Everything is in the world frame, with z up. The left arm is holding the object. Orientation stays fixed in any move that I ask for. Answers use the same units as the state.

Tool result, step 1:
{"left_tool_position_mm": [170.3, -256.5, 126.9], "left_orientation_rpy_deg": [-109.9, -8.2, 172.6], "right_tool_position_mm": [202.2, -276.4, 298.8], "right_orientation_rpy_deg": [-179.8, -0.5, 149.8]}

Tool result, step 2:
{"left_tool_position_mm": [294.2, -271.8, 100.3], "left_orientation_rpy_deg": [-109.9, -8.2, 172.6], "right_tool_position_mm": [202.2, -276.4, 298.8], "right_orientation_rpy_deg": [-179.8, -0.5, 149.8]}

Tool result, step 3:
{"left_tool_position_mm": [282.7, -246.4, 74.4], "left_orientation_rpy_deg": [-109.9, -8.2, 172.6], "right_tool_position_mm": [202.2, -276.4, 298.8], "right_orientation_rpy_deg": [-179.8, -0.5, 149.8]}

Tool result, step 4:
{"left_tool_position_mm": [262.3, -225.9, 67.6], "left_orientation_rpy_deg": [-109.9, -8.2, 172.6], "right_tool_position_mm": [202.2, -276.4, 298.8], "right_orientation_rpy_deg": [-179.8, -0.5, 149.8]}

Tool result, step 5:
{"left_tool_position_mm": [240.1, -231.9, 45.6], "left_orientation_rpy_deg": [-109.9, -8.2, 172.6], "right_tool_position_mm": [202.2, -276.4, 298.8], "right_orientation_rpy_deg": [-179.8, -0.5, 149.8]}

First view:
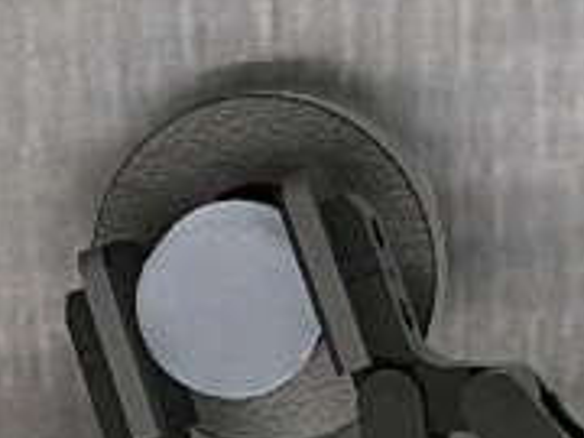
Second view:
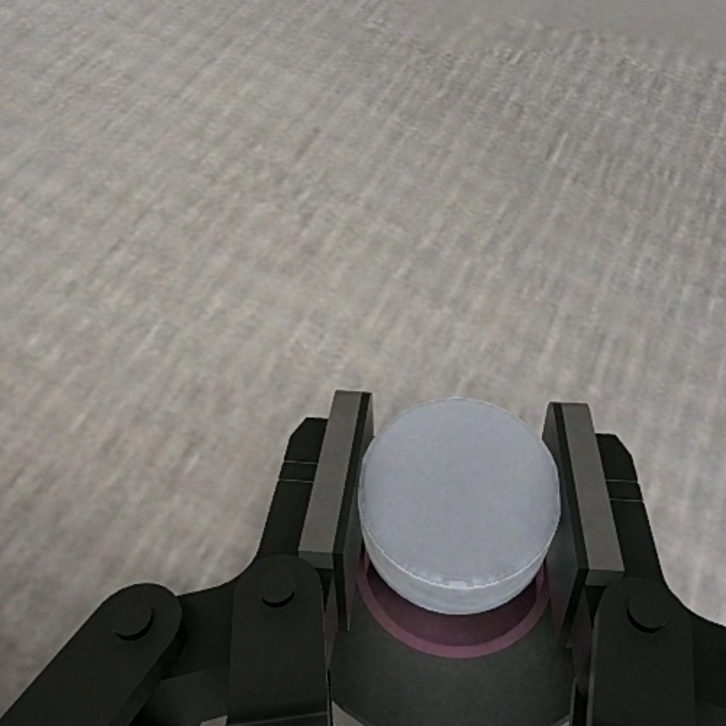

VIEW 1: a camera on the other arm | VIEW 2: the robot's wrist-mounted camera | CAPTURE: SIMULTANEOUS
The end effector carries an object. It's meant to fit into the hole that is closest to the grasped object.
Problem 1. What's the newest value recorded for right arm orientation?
[-179.8, -0.5, 149.8]

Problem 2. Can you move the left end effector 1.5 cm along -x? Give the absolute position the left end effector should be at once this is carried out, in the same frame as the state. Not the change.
[225.1, -231.9, 45.6]

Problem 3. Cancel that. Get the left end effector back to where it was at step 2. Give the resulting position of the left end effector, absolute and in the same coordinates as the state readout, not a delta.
[294.2, -271.8, 100.3]
